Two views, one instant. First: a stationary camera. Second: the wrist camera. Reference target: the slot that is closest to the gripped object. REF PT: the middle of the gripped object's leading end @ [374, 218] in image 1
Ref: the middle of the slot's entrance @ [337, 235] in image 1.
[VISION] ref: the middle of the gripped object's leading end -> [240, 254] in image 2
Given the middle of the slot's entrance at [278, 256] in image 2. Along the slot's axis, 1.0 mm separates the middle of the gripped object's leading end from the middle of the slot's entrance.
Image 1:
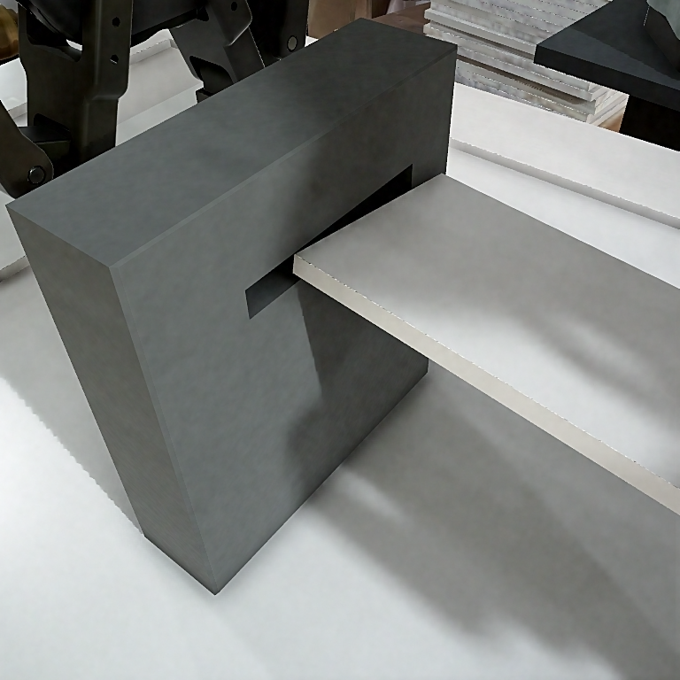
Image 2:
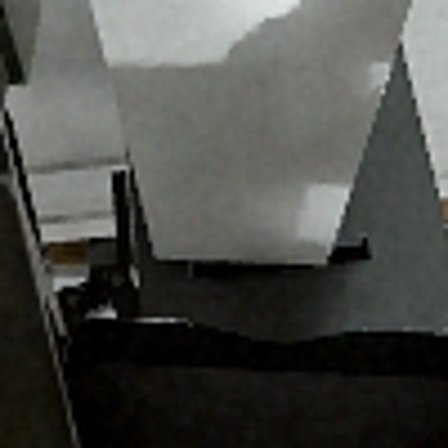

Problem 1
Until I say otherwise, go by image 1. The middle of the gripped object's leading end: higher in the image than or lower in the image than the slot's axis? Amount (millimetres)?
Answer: higher, 6.7 mm

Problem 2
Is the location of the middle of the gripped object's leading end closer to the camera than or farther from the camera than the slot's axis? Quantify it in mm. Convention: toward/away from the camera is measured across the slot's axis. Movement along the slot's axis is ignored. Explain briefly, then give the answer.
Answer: Leading end at [374, 218], slot at [337, 235]
Gap along the axis ≈ 1.0 mm
Pushed straight in, it lands at [370, 216]
Its miss has a component of 22.5 px farther from the camera
Scale that way ≈ 2.23 px/mm
Offset = 22.5 / 2.23 = 10.1 mm
So: farther, 10.1 mm

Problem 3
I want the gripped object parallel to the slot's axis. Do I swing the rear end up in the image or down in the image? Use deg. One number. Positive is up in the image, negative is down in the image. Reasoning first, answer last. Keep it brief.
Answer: Leading end at [374, 218]
50 mm back along its center line: [569, 324]
If it were straight, that would be at [577, 307]
The difference has a component of 19.5 px down in the image
At about 5.12 px/mm, that's 19.5 / 5.12 = 3.8 mm
Its rear end leans asin(3.8 / 50) = 4° that way, so its leading end points up in the image
So: 4

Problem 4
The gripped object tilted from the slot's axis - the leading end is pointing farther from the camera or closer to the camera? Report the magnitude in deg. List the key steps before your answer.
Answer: If it were straight, the gripped object would be seen about 61° from end-on
It's seen about 62° from end-on
Its rear end leans 62 - 61 = 1° farther from the camera, so its leading end points closer to the camera
So: closer, 1°

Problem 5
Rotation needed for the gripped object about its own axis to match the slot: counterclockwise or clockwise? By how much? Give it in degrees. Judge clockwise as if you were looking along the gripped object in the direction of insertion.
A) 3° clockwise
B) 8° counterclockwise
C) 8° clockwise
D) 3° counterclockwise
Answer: B

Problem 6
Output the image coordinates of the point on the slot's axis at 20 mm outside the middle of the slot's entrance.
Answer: [413, 270]

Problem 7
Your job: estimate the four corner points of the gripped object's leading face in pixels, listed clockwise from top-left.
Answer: [294, 254], [441, 172], [437, 189], [292, 273]

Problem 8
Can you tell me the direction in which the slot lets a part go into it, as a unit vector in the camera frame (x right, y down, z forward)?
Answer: [-0.78, -0.43, 0.45]

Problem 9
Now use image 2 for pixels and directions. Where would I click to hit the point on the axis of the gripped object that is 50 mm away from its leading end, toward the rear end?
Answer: [241, 207]

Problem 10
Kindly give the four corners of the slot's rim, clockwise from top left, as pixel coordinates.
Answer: [188, 253], [366, 234], [371, 260], [191, 279]

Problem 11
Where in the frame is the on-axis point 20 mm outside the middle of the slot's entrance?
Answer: [279, 244]

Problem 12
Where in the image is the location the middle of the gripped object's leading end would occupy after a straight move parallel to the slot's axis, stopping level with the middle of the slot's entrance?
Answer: [240, 254]
